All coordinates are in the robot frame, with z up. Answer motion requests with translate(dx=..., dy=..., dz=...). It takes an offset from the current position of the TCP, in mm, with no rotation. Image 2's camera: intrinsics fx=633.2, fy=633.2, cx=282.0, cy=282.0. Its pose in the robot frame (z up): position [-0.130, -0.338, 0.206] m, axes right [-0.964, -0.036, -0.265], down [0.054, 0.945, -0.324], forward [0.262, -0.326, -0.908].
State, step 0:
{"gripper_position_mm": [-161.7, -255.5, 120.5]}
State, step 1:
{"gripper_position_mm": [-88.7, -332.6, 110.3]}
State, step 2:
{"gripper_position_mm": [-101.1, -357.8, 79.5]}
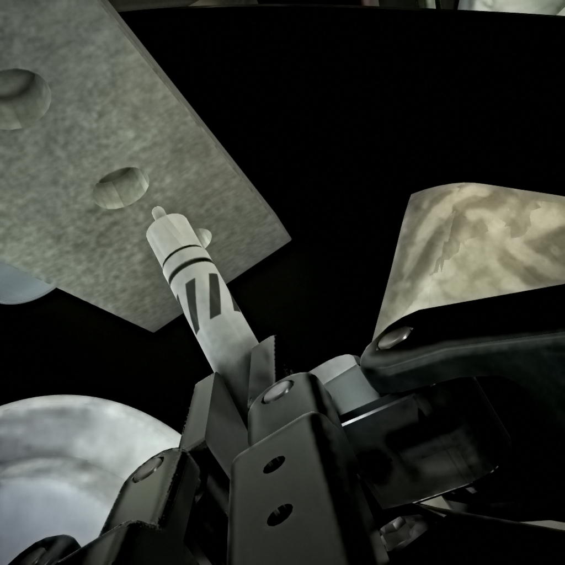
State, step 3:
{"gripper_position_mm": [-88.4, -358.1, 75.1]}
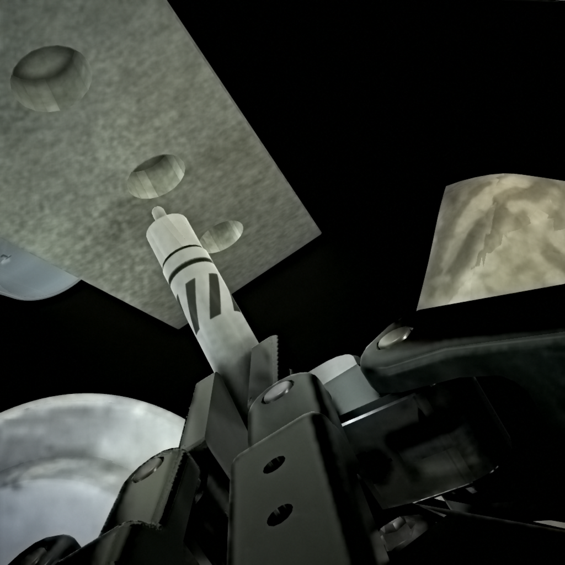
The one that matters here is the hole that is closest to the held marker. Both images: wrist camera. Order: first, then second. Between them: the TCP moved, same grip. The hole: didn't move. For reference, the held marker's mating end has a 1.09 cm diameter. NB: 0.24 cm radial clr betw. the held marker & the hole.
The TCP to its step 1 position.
translate(dx=-0.3, dy=25.5, dz=35.2)

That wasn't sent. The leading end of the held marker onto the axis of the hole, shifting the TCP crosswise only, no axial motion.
translate(dx=-3.5, dy=-2.1, dz=0.8)
